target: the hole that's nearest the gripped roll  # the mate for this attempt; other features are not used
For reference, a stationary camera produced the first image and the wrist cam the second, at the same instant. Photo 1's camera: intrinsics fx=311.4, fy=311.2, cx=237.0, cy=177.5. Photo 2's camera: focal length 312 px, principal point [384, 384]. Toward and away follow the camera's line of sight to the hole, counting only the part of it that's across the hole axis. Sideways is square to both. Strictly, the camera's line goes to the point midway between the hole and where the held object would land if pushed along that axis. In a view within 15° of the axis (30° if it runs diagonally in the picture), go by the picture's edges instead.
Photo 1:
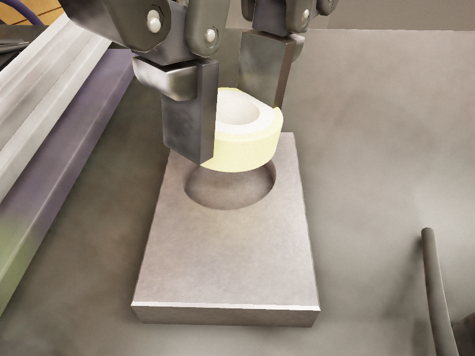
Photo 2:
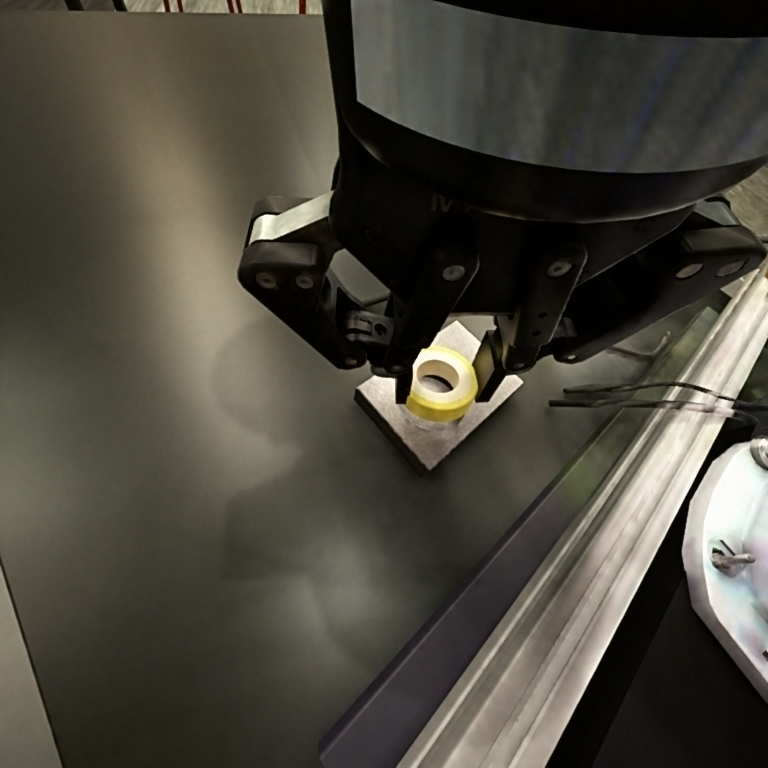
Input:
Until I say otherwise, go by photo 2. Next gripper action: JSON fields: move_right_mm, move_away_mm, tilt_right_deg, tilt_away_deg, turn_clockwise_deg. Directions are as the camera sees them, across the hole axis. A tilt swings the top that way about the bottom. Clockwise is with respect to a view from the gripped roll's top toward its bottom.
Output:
{"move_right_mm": 1.0, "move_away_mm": 4.1, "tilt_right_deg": 8, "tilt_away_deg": 1, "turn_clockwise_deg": 0}
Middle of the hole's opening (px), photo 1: [229, 173]
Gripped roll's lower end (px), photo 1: [228, 142]
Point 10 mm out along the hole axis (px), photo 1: [228, 158]
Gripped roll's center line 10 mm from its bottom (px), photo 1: [231, 123]
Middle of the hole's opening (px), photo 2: [430, 398]
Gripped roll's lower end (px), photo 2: [434, 390]
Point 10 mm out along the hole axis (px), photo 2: [435, 391]
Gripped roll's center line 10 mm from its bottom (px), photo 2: [437, 380]
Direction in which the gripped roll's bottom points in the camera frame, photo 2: [-0.02, 0.53, 0.85]
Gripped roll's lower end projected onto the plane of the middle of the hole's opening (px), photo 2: [426, 402]
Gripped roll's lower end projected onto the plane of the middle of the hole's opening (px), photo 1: [229, 167]

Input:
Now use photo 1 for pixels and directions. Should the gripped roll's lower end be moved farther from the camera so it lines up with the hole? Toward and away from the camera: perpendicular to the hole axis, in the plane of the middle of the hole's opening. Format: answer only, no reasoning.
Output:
No

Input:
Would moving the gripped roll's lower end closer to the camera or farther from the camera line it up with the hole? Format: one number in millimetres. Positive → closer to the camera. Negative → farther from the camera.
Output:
+4.2
